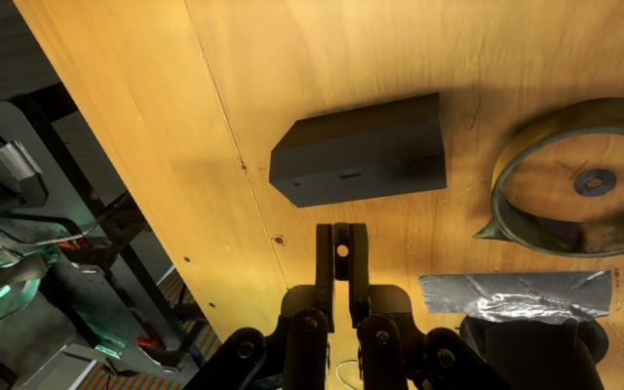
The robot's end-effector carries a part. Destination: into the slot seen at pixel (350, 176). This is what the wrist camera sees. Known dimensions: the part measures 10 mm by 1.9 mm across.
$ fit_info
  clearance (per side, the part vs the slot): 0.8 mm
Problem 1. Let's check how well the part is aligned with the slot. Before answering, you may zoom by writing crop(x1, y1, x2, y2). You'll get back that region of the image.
crop(260, 160, 440, 340)
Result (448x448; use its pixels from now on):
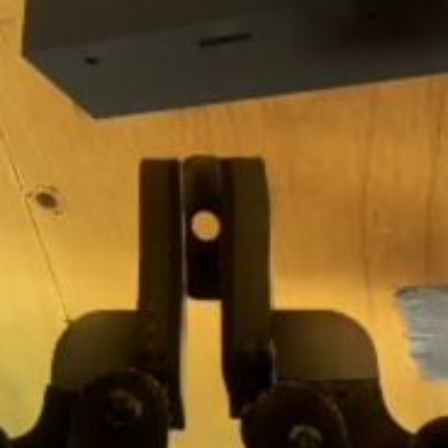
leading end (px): (204, 156)
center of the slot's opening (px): (224, 40)
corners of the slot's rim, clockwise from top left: (195, 40), (249, 32), (253, 39), (200, 47)
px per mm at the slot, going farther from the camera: 2.2
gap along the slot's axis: 30.5 mm
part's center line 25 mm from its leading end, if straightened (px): (207, 295)
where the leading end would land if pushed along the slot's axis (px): (202, 10)

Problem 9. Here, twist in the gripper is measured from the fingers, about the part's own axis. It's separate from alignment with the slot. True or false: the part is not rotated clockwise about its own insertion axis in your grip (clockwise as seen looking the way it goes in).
False

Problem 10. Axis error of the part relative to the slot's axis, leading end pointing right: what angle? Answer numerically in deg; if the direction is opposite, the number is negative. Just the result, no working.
0

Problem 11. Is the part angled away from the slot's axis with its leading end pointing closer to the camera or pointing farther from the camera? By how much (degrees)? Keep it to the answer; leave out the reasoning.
0°

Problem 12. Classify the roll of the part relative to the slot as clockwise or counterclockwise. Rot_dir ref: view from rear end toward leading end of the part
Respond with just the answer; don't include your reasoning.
clockwise

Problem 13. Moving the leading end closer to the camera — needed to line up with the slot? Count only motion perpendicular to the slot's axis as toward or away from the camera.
no

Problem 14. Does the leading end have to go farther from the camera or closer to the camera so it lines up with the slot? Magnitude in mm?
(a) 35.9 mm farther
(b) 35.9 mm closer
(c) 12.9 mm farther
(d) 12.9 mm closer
c
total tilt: 0°
